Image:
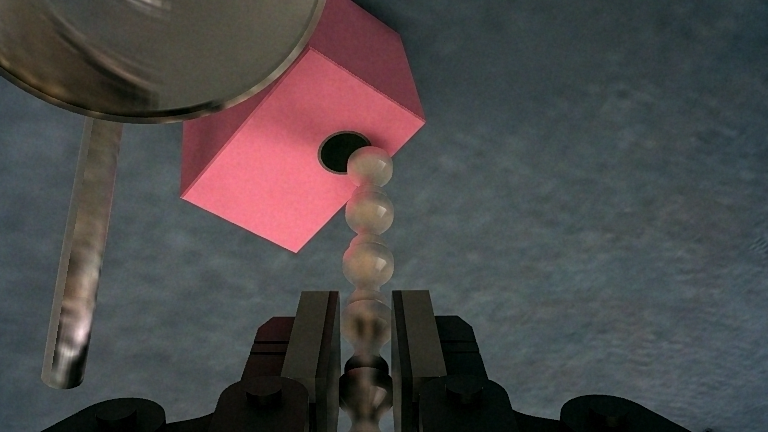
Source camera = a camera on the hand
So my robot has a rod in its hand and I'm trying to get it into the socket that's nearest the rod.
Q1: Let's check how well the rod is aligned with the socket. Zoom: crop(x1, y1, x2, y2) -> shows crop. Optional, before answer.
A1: crop(280, 120, 460, 300)
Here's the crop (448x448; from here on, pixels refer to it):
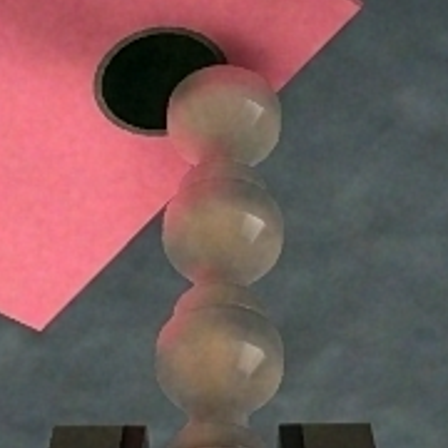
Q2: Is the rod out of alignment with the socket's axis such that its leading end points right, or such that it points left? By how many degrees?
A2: 8.4 degrees right
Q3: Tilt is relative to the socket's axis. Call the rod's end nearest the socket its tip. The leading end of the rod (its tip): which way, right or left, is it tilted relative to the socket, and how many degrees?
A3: Right, 8.4°
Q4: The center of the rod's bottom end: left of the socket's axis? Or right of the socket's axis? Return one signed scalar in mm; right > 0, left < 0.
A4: 6
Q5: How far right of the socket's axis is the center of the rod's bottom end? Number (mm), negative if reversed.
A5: 6
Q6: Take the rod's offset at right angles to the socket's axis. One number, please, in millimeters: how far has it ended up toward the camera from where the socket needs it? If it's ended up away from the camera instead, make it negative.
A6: -1 mm
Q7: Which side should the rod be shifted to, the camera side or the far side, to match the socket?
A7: The camera side, 1 mm.
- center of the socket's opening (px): (161, 82)
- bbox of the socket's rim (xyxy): [101, 33, 222, 130]
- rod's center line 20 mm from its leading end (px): (221, 246)
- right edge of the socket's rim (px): (222, 70)
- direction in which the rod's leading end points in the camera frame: [0.00, -0.69, 0.72]
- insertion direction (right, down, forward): [-0.14, -0.67, 0.73]
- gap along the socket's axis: 4 mm
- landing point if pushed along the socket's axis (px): (219, 81)
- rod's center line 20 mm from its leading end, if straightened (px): (253, 241)
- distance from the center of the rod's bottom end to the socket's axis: 6 mm
